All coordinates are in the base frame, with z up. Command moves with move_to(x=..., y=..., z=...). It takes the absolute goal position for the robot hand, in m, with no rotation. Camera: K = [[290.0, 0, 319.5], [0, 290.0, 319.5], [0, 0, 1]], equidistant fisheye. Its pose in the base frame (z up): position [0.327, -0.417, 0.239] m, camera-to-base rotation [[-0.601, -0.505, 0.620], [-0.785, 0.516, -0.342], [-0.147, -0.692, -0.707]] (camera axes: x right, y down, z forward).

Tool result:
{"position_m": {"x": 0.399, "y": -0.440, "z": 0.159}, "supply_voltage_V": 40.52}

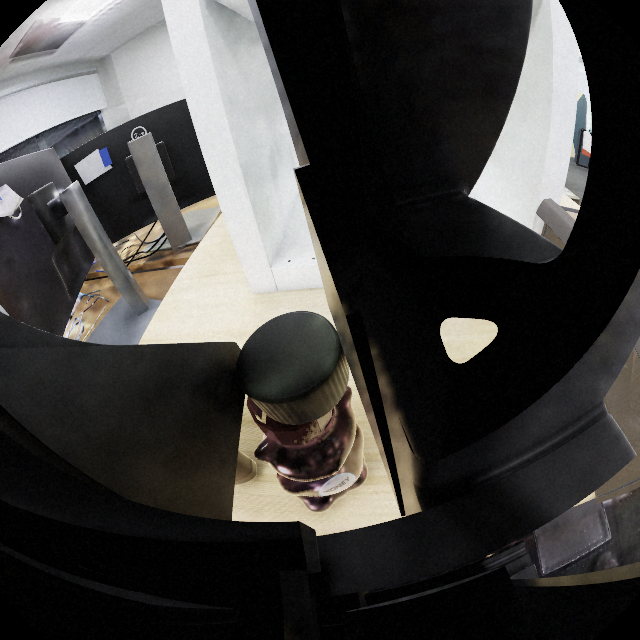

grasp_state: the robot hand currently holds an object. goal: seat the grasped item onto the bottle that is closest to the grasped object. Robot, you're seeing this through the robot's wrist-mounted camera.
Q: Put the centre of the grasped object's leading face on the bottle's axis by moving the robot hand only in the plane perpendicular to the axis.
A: move_to(x=0.401, y=-0.432, z=0.159)
